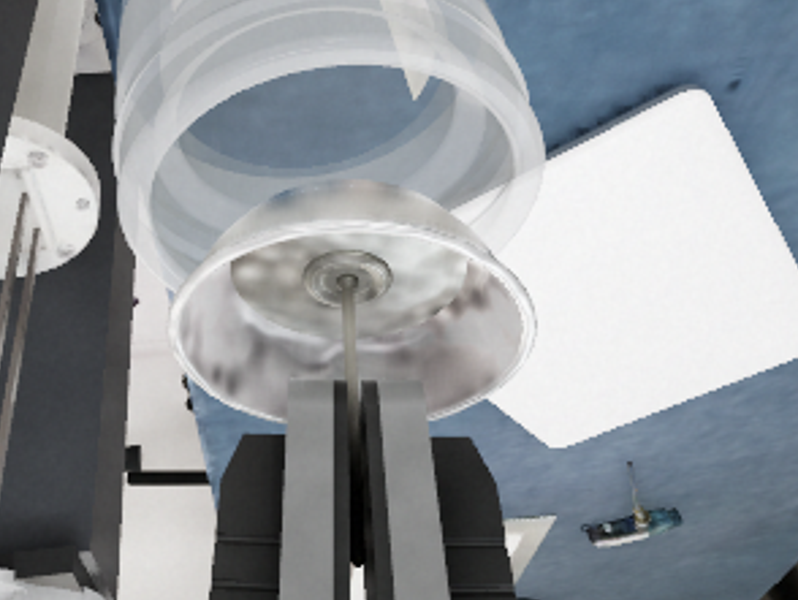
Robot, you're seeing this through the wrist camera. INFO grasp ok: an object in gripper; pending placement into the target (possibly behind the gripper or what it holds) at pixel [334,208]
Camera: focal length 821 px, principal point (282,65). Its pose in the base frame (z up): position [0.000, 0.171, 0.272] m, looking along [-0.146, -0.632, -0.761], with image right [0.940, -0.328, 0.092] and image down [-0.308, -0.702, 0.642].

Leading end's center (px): (346,249)
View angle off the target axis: 51 degrees
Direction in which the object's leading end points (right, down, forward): [0.03, -0.64, 0.77]
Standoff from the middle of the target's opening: 4.8 mm
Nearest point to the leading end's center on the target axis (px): (339,234)
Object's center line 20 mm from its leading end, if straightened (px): (370,380)
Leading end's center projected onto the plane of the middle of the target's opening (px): (341,223)
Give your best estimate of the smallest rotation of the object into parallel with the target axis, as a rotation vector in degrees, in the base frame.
[3, 6, 0]
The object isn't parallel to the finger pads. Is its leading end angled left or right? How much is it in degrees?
0 degrees
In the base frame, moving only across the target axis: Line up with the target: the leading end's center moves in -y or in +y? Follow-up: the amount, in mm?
3.7 mm +y
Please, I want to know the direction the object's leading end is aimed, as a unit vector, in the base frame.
[0.11, -0.05, -0.99]
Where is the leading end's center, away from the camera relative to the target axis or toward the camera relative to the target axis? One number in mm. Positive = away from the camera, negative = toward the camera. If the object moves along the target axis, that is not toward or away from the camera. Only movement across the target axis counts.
3.7
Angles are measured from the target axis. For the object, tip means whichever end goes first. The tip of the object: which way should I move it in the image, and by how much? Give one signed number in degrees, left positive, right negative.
7°
